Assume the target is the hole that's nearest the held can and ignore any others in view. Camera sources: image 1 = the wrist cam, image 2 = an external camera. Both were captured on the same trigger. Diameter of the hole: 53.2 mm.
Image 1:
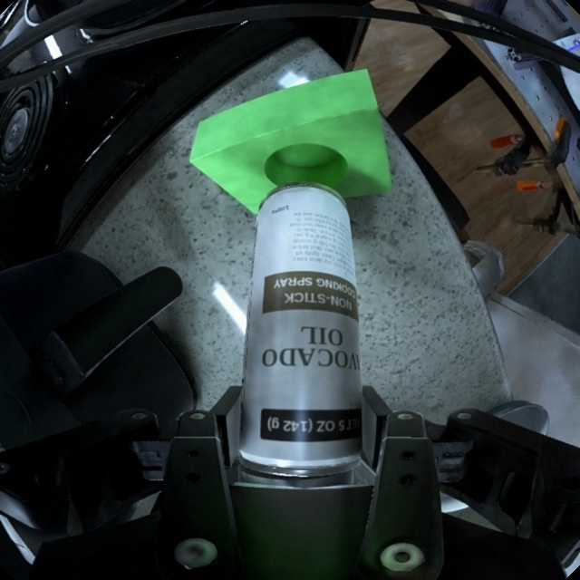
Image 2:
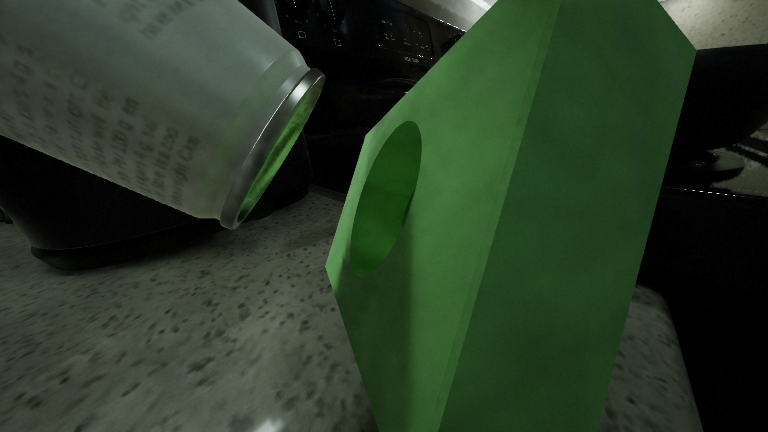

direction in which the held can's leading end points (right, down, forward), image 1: [0.02, -0.91, 0.41]
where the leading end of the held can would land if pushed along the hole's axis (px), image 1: x=302, y=168
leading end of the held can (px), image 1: x=303, y=213
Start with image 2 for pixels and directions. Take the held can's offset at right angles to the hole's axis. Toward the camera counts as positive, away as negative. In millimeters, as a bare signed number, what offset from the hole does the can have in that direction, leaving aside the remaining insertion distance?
-1.6
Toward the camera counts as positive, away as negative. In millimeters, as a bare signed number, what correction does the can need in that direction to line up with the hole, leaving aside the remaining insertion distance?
1.6
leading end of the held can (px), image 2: x=281, y=154
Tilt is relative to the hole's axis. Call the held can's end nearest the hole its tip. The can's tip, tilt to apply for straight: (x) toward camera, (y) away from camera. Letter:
x
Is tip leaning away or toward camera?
away
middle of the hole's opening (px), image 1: x=306, y=170
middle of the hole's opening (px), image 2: x=377, y=198
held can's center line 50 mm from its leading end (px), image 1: x=302, y=292
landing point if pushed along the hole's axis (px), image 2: x=379, y=189
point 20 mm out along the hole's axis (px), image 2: x=319, y=178
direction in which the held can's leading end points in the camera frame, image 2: [0.78, 0.47, 0.40]
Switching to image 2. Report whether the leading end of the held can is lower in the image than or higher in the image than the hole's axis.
higher
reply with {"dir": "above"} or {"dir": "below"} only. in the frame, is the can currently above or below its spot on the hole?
{"dir": "above"}
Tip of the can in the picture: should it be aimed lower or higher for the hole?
higher
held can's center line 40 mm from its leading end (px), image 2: x=112, y=52
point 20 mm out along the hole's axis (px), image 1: x=306, y=197
